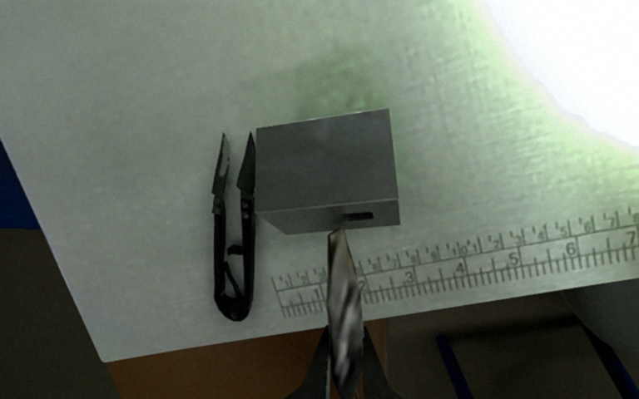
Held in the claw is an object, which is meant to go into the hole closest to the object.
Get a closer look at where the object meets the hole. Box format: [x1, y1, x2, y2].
[260, 200, 390, 330]
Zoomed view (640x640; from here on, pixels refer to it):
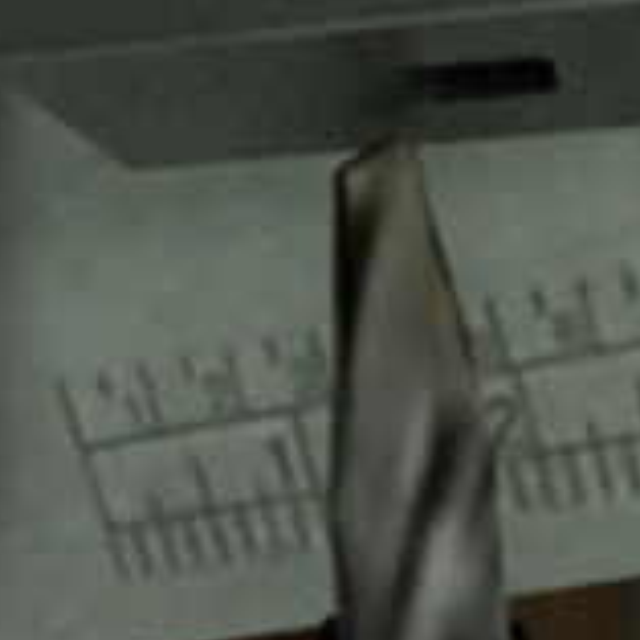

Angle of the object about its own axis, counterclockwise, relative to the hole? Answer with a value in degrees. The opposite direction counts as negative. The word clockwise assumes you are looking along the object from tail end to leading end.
-17

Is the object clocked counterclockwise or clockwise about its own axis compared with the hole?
clockwise

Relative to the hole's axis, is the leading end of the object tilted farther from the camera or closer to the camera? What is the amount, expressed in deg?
closer, 14 degrees

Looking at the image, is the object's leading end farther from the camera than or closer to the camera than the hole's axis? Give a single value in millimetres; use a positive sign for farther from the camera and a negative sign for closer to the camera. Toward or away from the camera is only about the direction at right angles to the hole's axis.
7

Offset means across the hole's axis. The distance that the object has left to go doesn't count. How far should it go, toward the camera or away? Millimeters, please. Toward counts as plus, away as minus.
+7 mm
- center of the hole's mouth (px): (478, 80)
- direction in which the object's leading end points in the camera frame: [-0.04, -1.00, 0.08]
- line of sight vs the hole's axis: 74 degrees
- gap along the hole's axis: 1 mm
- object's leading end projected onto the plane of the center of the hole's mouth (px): (388, 112)
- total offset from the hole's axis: 10 mm
